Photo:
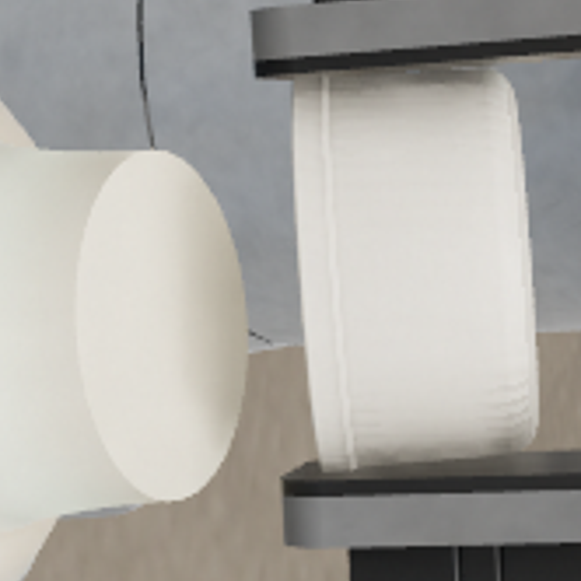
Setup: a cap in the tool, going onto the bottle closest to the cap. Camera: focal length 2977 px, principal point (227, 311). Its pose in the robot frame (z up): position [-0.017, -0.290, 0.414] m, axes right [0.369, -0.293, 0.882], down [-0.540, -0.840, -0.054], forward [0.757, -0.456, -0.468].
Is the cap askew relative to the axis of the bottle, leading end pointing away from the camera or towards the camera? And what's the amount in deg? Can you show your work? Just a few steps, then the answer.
If it were straight, the cap would be seen about 64° from end-on
It's seen about 87° from end-on
Its tail end leans 87 - 64 = 23° away from the camera, so its leading end points towards the camera
Final answer: towards, 23°

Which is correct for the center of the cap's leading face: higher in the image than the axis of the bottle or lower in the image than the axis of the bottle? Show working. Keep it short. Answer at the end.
Leading end at (308, 274), bottle at (166, 325)
Gap along the axis ≈ 9.5 mm
Pushed straight on, it lands at (225, 280)
Its miss has a component of 41.1 px up in the image
Scale that way ≈ 9.98 px/mm
Offset = 41.1 / 9.98 = 4.1 mm
Final answer: higher

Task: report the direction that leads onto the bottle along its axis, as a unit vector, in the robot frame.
[0.00, 0.00, -1.00]

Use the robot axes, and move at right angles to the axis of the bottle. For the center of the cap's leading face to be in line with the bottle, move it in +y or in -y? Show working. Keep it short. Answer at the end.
Move down in the image ≈ 4.1 mm, along [-0.51, -0.86, 0.00]
Move away from the camera ≈ -13.0 mm, along [0.86, -0.51, 0.00]
y: 4.1 × -0.86 + -13.0 × -0.51 = 3.1 mm
Final answer: +y

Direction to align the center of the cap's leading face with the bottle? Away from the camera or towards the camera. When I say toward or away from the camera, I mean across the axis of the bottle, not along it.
towards

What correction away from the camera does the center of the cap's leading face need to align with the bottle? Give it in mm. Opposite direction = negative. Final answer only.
-13.0

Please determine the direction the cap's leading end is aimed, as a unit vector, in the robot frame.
[-0.35, 0.20, -0.92]

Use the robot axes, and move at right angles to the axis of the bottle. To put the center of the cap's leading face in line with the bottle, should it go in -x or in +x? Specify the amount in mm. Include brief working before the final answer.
Move down in the image ≈ 4.1 mm, along [-0.51, -0.86, 0.00]
Move away from the camera ≈ -13.0 mm, along [0.86, -0.51, 0.00]
x: 4.1 × -0.51 + -13.0 × 0.86 = -13.3 mm
Final answer: -x, 13.3 mm
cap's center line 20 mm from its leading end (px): (507, 260)
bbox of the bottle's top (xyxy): [75, 150, 248, 501]
